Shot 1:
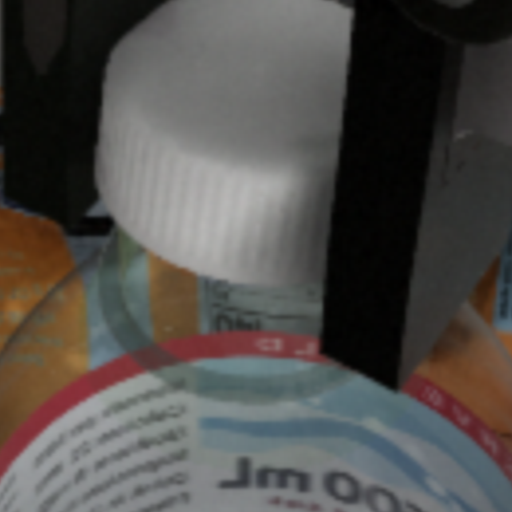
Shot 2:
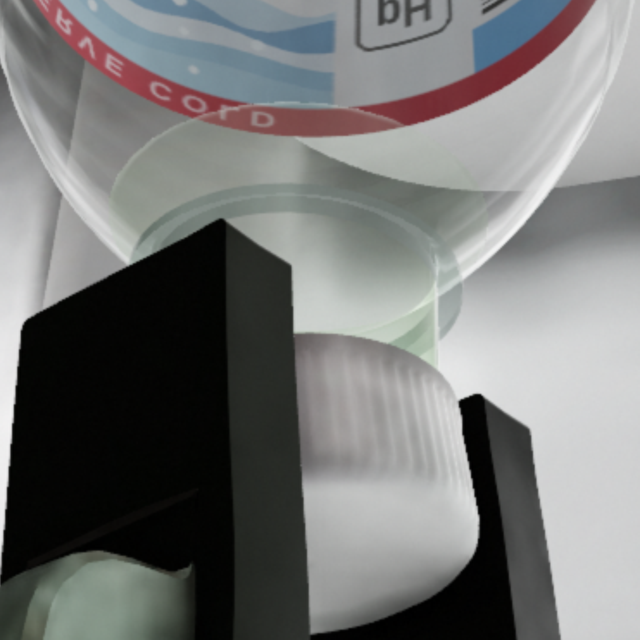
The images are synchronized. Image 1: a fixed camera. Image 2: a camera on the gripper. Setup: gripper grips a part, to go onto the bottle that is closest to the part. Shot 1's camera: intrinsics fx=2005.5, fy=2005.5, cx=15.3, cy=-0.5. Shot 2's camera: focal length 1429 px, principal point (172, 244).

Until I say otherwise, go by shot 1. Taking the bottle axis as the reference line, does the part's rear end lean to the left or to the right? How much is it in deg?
Right, 7°
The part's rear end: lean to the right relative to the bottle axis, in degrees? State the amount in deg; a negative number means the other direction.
7
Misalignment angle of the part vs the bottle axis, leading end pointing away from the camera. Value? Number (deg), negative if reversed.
-6
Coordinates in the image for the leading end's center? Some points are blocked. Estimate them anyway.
(253, 175)
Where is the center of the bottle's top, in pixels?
(252, 270)
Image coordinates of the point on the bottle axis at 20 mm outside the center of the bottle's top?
(251, 109)
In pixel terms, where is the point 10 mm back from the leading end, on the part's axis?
(265, 83)
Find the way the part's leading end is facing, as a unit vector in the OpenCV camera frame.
[-0.04, 0.82, 0.58]
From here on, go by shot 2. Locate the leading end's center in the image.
(285, 435)
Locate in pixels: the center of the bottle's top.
(292, 300)
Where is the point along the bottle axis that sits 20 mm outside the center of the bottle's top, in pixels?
(281, 520)
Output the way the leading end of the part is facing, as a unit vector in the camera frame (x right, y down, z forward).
[-0.05, -0.77, 0.64]
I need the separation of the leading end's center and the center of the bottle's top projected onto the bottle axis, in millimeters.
12.5 mm
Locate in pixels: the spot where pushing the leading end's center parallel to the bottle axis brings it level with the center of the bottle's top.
(291, 303)
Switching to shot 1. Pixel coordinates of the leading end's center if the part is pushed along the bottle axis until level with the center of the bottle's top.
(254, 273)
